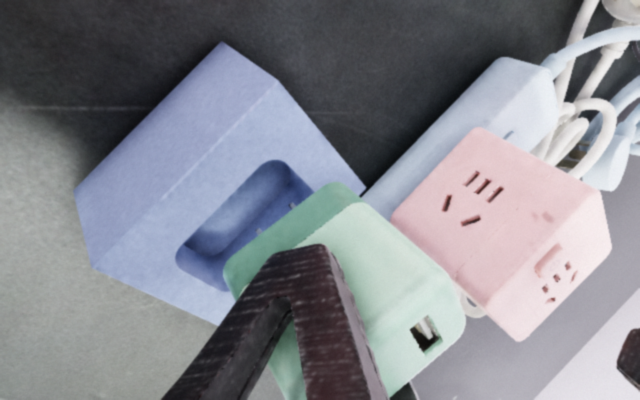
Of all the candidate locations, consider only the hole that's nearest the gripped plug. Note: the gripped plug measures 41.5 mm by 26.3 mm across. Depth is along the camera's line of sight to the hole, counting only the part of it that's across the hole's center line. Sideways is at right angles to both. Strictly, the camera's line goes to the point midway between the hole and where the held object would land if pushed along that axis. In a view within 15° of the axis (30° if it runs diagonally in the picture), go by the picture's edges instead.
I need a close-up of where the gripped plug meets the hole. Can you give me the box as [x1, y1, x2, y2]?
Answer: [60, 20, 440, 400]
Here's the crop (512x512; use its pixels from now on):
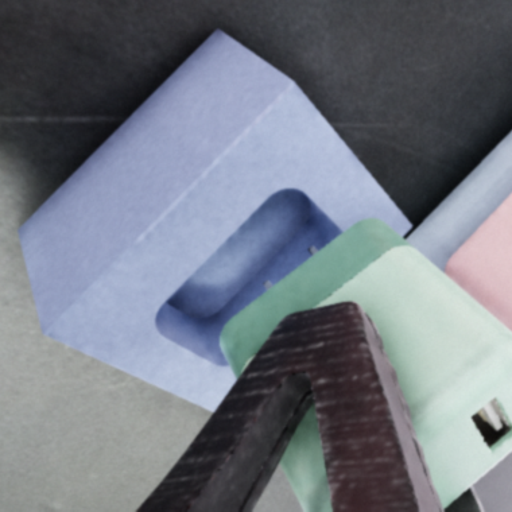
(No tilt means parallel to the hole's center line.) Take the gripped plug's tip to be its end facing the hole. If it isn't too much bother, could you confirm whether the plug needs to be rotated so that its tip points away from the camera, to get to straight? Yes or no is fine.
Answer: No
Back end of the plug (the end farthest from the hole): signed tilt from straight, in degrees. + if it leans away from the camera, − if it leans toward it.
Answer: -3.6°
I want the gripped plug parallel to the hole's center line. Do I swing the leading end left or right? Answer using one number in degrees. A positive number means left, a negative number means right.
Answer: +1.0
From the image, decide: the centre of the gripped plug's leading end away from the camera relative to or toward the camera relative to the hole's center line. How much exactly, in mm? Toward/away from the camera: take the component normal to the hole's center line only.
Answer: Toward, 2.5 mm
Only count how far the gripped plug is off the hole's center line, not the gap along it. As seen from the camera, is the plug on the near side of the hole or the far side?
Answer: near
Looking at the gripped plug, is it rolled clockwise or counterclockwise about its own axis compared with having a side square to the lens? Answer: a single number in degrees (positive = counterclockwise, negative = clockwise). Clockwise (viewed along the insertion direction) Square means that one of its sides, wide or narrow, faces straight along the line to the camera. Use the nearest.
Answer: -0.9
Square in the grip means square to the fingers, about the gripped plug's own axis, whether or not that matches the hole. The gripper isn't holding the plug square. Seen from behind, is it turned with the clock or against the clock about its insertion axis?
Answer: It's turned with the clock.
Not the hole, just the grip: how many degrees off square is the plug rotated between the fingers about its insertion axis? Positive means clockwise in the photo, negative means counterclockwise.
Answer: 1.9°
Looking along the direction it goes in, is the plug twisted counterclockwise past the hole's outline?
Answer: No.
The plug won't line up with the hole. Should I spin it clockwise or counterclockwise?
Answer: Spin it 9.9° counterclockwise.
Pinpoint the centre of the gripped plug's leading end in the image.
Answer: (291, 268)
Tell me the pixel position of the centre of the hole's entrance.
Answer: (258, 282)
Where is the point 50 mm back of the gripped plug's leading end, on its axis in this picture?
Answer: (408, 417)
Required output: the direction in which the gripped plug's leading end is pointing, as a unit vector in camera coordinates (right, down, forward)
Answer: [-0.47, -0.47, 0.75]
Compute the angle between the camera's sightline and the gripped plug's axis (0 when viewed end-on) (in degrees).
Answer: 39.4°
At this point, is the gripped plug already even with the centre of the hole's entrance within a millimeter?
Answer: No
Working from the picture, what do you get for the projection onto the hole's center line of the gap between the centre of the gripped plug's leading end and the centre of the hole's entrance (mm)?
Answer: 6.0 mm
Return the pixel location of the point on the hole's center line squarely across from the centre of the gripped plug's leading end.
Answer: (268, 296)
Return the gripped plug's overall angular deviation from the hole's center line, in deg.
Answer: 3.7°
